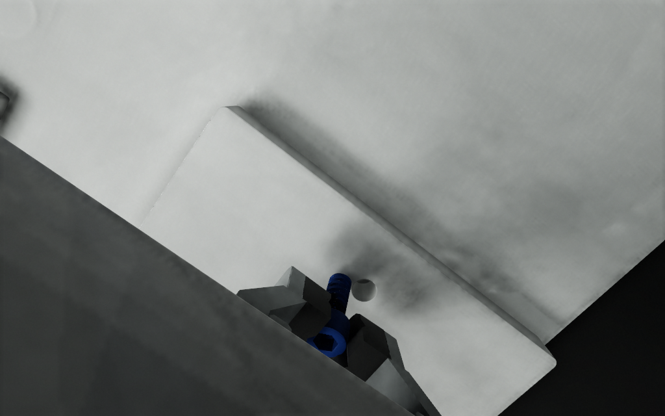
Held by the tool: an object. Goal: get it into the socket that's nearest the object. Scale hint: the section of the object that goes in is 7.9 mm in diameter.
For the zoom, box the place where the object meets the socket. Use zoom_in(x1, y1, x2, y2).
zoom_in(280, 240, 400, 360)
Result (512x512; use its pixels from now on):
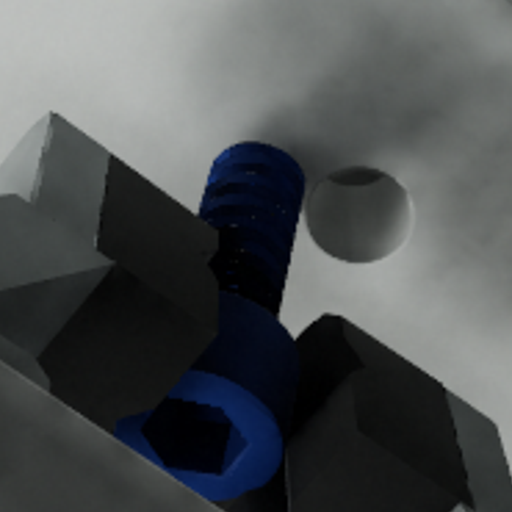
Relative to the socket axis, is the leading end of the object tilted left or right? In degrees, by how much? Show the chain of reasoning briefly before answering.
Leading end at (258, 176)
20 mm back along its center line: (214, 353)
If it were straight, that would be at (251, 310)
The difference has a component of 39.1 px left
At about 14.16 px/mm, that's 39.1 / 14.16 = 2.8 mm
Its back end leans asin(2.8 / 20) = 8° that way, so its leading end points right
=> right, 8°
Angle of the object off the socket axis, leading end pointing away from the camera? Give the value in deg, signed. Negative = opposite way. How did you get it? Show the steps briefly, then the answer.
Leading end at (258, 176)
20 mm back along its center line: (214, 353)
If it were straight, that would be at (251, 310)
The difference has a component of 47.4 px away from the camera
At about 12.44 px/mm, that's 47.4 / 12.44 = 3.8 mm
Its back end leans asin(3.8 / 20) = 11° that way, so its leading end points toward the camera
=> -11
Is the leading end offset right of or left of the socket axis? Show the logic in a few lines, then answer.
Leading end at (258, 176), socket at (359, 216)
Gap along the axis ≈ 2.1 mm
Pushed straight in, it lands at (258, 164)
Its miss has a component of 100.0 px left
Scale that way ≈ 11.99 px/mm
Offset = 100.0 / 11.99 = 8.3 mm
=> left
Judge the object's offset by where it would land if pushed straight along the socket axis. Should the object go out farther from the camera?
Yes
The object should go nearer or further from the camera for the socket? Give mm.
Further, 4.8 mm.
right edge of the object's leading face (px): (306, 180)
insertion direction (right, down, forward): [0.04, -0.28, 0.96]
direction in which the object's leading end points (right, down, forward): [0.17, -0.46, 0.87]
